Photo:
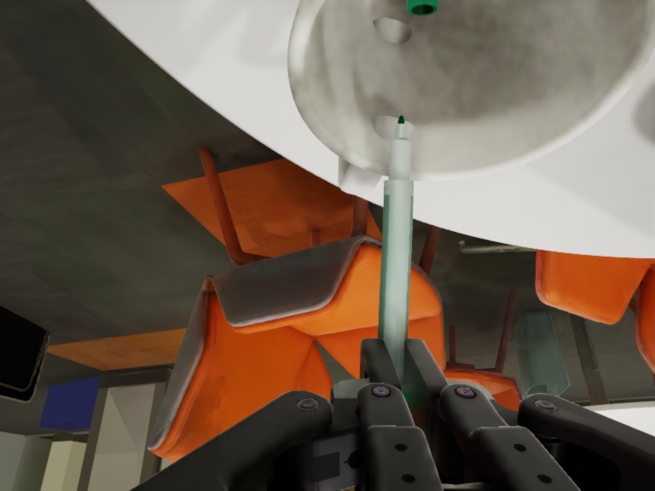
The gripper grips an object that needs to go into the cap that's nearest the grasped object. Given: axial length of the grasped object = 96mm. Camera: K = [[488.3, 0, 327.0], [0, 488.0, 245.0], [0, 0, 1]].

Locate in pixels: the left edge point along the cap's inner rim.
(411, 10)
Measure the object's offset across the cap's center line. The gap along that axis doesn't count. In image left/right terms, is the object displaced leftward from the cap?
Yes
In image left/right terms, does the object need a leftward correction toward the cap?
No
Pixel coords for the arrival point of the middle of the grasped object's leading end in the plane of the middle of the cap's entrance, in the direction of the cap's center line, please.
(404, 8)
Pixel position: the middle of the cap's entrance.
(422, 9)
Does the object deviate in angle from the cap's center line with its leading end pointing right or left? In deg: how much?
Right, 1 degree
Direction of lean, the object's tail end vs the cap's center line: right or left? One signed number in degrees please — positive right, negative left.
-1
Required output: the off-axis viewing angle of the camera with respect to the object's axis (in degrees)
79 degrees
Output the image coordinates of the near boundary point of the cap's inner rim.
(422, 5)
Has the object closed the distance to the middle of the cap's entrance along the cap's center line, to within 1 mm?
No
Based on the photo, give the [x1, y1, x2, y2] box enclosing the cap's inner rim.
[411, 5, 433, 14]
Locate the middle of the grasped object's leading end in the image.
(401, 115)
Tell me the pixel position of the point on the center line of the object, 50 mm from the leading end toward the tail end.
(395, 265)
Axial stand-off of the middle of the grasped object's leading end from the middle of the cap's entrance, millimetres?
34.3 mm
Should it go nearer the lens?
No
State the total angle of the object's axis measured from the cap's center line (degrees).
1 degree
